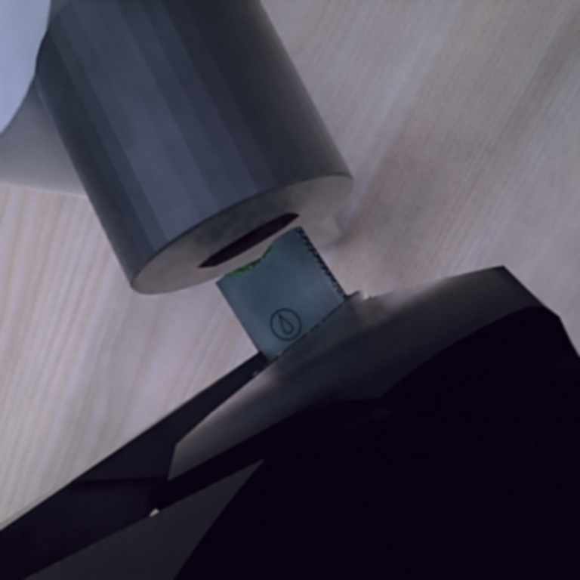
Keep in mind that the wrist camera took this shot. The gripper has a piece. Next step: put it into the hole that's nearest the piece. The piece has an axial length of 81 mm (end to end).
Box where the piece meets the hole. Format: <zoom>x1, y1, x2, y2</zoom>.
<zoom>170, 200, 390, 420</zoom>
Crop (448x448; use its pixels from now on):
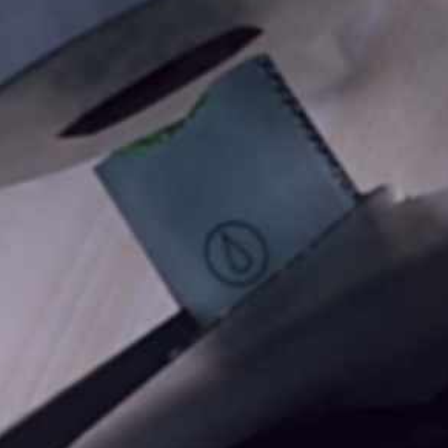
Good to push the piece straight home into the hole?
No. Tilt the piece's tail end 6° to the left and 4° nearer to the camera, pivoting on its leading end. Move the piece 0.7 mm to the left and 1.1 mm nearer to the camera. Then guide it straight in.
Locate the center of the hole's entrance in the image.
[160, 84]
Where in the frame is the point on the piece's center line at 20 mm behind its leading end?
[273, 257]
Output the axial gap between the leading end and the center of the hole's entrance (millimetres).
3.6 mm
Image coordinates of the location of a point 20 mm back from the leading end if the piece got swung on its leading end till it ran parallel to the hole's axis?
[258, 266]
